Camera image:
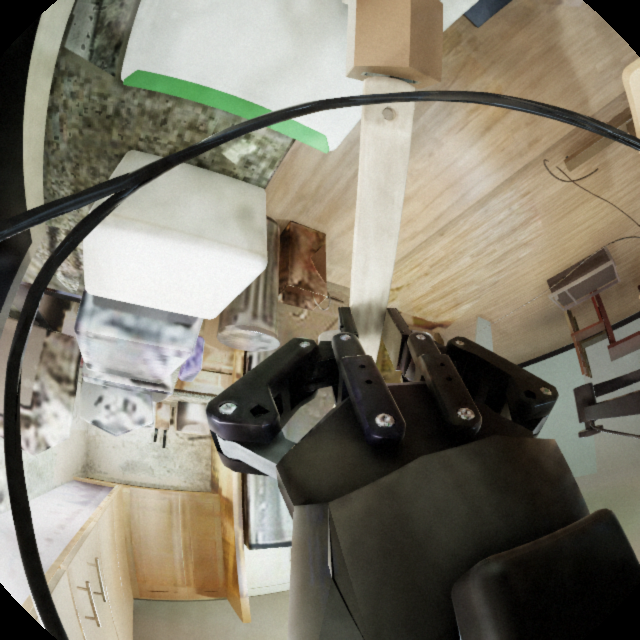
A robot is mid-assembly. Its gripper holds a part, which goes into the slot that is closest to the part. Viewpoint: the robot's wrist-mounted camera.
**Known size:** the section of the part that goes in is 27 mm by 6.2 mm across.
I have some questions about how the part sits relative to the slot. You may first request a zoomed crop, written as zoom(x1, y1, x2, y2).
zoom(270, 10, 500, 240)
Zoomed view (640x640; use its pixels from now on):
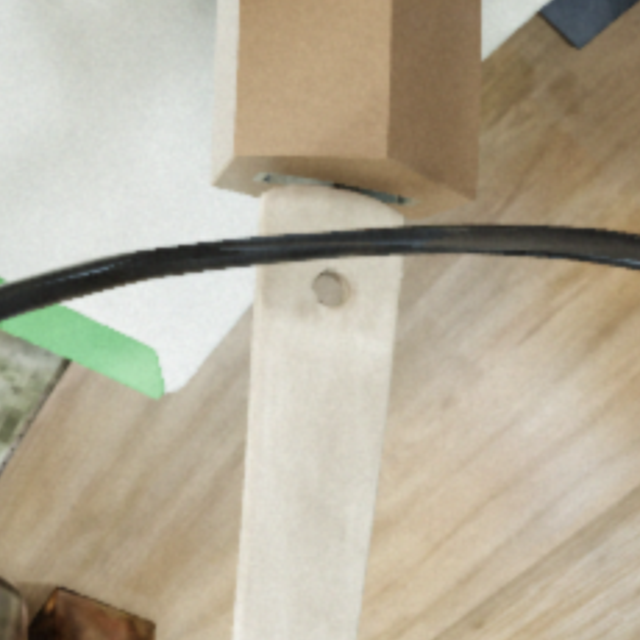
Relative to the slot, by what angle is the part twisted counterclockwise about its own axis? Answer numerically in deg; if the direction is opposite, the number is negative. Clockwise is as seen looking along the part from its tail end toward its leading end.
0
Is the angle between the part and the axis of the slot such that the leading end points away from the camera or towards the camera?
away
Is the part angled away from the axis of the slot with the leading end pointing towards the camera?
no
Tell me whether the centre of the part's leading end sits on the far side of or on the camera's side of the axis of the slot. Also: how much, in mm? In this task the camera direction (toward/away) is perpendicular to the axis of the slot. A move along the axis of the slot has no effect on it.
Hard to tell from this view: probably between 13 mm to the camera's side and 3 mm to the camera's side. A closer look or another angle would help.
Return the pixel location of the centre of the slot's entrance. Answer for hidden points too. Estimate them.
(338, 188)
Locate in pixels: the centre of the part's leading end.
(335, 190)
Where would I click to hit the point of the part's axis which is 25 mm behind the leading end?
(329, 311)
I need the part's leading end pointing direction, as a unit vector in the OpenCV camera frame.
[0.05, -0.87, -0.48]
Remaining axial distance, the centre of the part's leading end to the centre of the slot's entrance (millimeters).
2 mm
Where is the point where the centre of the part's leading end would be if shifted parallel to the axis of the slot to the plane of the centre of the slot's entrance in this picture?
(335, 181)
